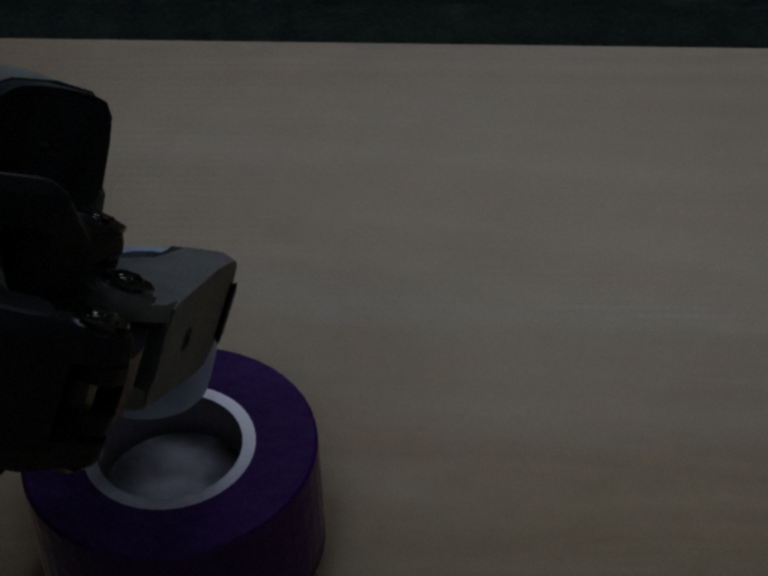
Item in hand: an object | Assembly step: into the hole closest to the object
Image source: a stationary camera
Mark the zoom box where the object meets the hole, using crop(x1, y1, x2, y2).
crop(0, 276, 300, 576)
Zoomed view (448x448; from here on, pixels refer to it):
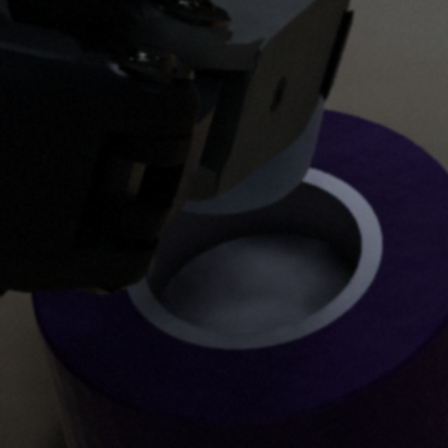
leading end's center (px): (213,163)
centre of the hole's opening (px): (253,252)
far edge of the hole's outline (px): (240,178)
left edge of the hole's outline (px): (144,272)
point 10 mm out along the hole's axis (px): (244,197)
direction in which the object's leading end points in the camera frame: [-0.10, 0.86, 0.50]
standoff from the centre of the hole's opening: 1.13 cm
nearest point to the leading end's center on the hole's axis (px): (242,190)
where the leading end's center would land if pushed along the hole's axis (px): (224,225)
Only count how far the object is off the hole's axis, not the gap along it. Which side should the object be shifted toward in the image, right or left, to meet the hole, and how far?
Right, 3.1 mm
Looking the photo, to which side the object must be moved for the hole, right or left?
Right
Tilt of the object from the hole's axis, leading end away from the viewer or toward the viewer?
toward
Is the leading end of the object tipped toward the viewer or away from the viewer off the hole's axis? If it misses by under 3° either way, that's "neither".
toward
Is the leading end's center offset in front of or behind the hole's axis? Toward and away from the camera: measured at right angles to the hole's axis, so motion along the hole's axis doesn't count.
behind
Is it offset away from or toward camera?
Away
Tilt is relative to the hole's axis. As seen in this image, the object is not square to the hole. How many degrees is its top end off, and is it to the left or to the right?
10 degrees, to the right
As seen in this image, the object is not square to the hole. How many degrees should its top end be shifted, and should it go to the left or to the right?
10 degrees, to the left
